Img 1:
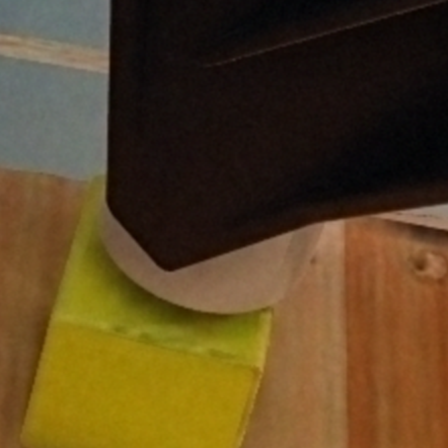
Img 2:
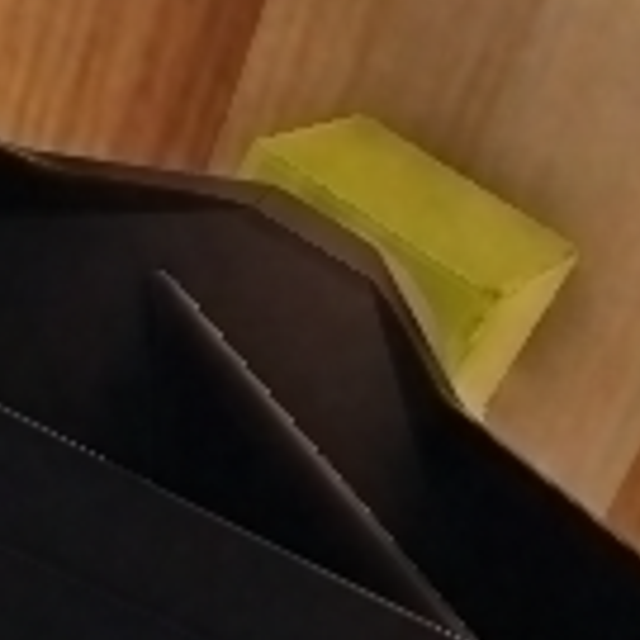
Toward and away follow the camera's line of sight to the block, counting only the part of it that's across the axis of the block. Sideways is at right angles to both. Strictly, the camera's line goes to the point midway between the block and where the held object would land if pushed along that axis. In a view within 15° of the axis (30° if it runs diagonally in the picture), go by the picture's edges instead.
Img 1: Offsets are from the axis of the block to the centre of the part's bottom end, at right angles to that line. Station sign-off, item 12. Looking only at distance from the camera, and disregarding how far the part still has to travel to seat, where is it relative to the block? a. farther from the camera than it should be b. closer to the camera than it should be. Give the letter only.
a
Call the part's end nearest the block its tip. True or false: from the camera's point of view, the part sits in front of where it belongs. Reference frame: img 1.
False
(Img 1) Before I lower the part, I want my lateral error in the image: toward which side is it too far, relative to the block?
The right.
